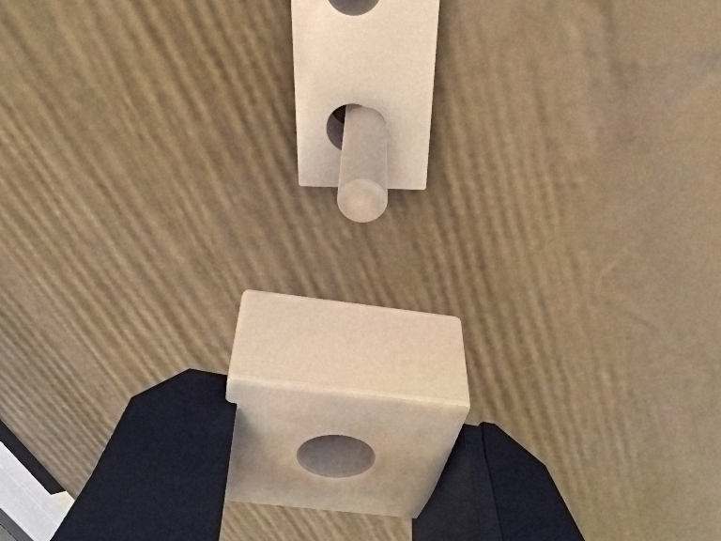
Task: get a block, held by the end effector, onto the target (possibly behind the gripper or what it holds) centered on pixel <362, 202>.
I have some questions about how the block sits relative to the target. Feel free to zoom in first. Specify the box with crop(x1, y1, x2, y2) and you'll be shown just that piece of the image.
crop(160, 131, 570, 541)
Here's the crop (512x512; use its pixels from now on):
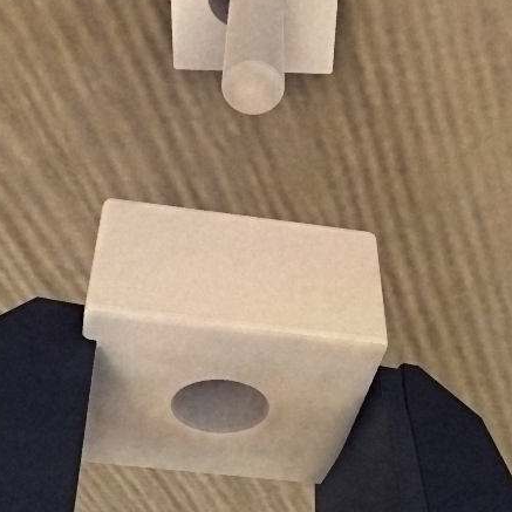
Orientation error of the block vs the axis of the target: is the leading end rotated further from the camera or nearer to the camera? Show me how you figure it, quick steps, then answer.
If it were straight, the block would be seen about 42° from end-on
It's seen about 52° from end-on
Its tail end leans 52 - 42 = 10° further from the camera, so its leading end points nearer to the camera
Answer: Nearer
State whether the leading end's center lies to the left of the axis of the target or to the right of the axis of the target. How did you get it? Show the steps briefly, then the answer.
Leading end at (223, 295), target at (253, 90)
Gap along the axis ≈ 35.9 mm
Pushed straight on, it lands at (234, 134)
Its miss has a component of 16.6 px to the left
Scale that way ≈ 6.79 px/mm
Offset = 16.6 / 6.79 = 2.4 mm
Answer: Left
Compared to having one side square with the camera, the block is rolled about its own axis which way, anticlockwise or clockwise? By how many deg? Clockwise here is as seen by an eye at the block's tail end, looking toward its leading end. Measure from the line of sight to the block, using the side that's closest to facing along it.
Clockwise, 7 degrees
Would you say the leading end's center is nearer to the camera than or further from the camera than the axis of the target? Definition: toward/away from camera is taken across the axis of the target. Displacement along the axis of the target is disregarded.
Further
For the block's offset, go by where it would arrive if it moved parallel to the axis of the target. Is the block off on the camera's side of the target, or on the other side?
the other side
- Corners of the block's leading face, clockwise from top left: (101, 194), (380, 228), (322, 378), (89, 353)
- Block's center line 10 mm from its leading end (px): (220, 367)
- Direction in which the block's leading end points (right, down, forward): [0.01, -0.70, 0.72]
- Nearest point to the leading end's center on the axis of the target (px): (247, 245)
